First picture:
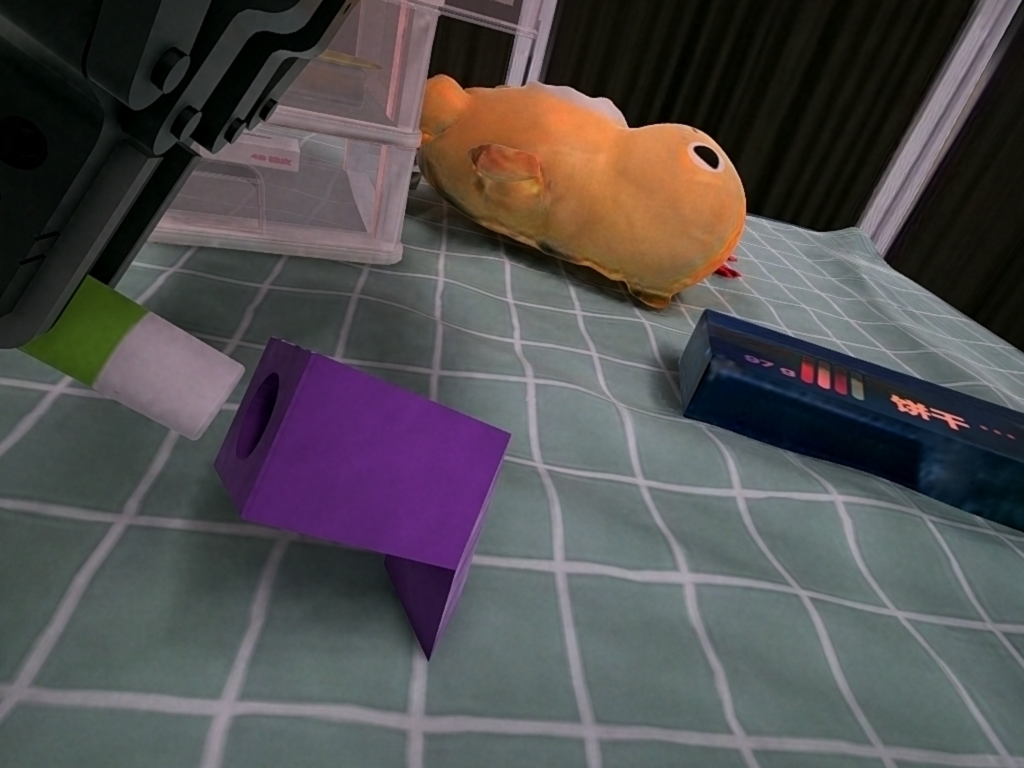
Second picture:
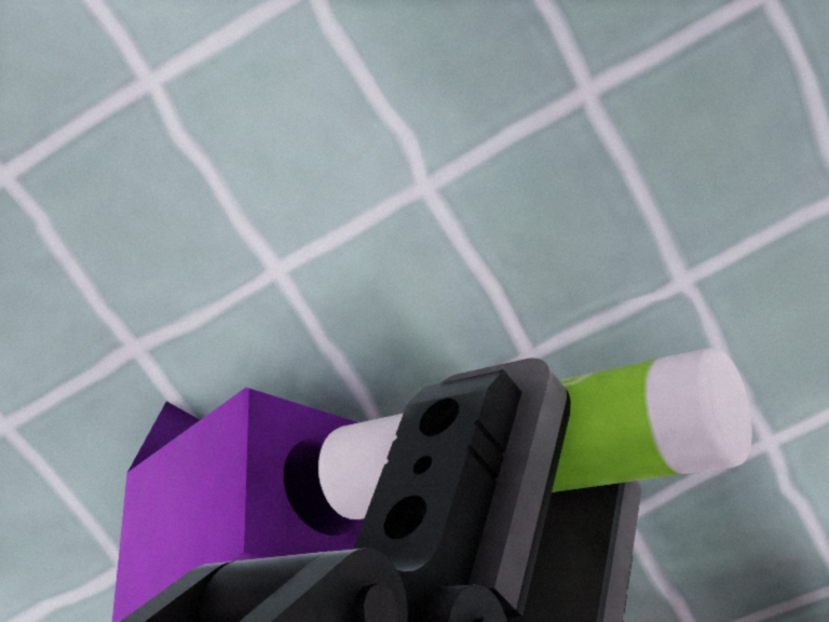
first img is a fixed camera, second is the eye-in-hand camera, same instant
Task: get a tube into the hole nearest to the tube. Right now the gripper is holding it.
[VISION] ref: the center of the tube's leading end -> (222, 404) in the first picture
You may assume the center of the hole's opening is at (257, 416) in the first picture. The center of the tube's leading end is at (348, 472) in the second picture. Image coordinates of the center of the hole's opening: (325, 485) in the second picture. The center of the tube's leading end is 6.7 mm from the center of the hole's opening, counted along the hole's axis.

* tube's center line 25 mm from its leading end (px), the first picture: (87, 329)
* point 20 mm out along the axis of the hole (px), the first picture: (146, 378)
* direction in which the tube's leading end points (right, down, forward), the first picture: [0.76, 0.53, 0.37]
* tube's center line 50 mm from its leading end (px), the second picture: (600, 428)
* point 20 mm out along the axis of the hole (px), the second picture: (396, 446)
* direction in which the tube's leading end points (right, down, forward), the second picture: [-0.78, 0.23, 0.58]
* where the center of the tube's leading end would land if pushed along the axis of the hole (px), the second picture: (325, 485)
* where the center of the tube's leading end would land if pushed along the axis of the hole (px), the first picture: (257, 416)

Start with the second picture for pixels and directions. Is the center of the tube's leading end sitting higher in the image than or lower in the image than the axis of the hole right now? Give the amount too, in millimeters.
0.0 mm

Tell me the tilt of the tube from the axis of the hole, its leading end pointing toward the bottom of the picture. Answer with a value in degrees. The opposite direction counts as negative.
-14.2

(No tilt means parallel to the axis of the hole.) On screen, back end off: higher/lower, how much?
Lower, 14.2°

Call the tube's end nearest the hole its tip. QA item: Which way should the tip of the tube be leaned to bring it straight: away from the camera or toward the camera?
The tip should be leaned 3.2° away from the camera.

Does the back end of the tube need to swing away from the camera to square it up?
No

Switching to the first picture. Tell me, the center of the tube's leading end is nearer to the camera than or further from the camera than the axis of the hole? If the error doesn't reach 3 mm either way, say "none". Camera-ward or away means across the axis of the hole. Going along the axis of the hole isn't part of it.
none

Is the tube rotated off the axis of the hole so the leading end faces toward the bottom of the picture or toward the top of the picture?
down

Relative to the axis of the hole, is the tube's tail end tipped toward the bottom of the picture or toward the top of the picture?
up

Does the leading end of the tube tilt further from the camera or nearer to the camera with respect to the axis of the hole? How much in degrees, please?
nearer, 9.7 degrees
